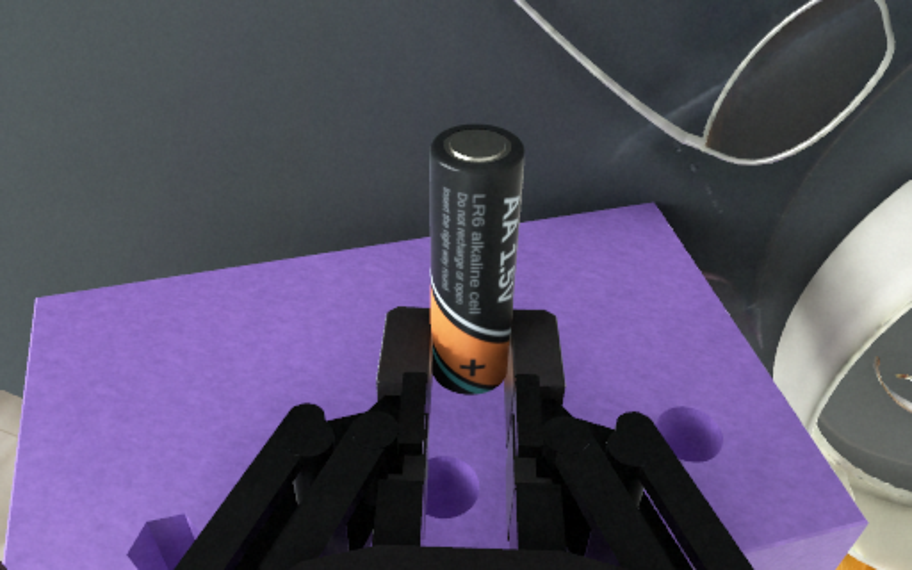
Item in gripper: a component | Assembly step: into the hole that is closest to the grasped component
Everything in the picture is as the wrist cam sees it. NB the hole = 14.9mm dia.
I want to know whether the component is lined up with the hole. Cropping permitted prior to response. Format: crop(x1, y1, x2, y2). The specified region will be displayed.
crop(210, 60, 720, 570)
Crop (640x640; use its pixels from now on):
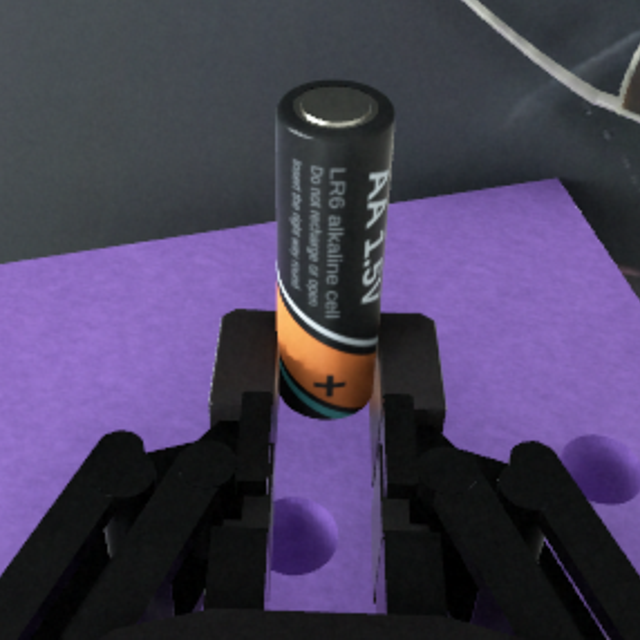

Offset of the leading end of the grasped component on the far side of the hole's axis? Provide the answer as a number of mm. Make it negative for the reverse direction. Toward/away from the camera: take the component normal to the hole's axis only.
3.0

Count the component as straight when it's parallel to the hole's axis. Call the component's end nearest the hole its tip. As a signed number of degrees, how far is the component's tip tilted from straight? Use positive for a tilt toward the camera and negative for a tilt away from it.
+5°

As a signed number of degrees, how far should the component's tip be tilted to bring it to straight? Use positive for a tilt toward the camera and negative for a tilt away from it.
-5°

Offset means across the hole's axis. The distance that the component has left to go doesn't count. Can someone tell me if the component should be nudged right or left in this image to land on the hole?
It should be nudged left.

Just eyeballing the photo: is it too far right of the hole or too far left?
It's too far right.

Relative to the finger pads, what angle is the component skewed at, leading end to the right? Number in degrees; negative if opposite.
0

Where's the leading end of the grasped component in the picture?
(325, 393)

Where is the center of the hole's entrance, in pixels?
(293, 535)

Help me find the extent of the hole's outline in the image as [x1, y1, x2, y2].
[249, 497, 338, 575]

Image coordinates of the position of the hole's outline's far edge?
(295, 497)

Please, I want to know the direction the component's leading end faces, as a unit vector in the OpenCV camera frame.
[-0.02, 0.77, 0.64]

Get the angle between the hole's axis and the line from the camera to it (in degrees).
32

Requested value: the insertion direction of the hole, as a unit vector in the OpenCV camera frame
[-0.02, 0.71, 0.70]

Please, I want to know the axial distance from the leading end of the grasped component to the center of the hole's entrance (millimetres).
33.7

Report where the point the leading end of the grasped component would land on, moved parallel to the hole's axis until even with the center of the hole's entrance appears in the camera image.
(318, 520)

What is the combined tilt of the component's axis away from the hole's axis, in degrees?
5
